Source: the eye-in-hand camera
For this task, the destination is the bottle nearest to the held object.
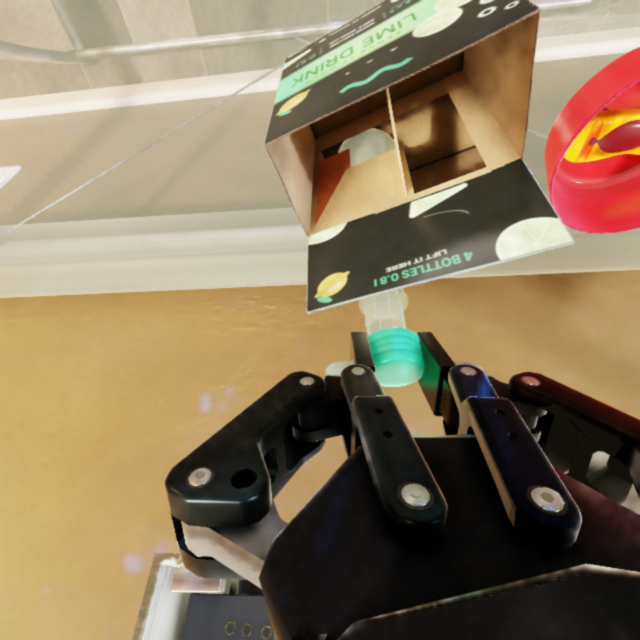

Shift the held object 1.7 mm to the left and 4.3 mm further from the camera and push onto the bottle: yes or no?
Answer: Yes. It's already straight, so go ahead.
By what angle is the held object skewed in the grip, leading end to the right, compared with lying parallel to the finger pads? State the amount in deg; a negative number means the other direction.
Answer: -1
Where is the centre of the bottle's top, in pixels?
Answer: (386, 327)
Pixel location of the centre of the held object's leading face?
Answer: (391, 342)
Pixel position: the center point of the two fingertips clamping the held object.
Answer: (390, 349)
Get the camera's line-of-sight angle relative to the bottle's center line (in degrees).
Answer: 55 degrees
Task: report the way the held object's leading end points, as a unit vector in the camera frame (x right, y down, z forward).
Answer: [0.00, -0.79, 0.61]
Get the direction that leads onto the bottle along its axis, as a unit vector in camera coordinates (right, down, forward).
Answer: [0.02, -0.80, 0.60]
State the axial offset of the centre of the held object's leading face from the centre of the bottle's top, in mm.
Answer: 11.9 mm
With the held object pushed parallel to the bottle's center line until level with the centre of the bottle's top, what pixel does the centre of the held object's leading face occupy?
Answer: (388, 322)
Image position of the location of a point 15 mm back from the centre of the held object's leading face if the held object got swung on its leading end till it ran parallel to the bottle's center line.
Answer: (394, 371)
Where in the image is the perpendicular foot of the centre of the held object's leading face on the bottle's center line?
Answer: (388, 348)
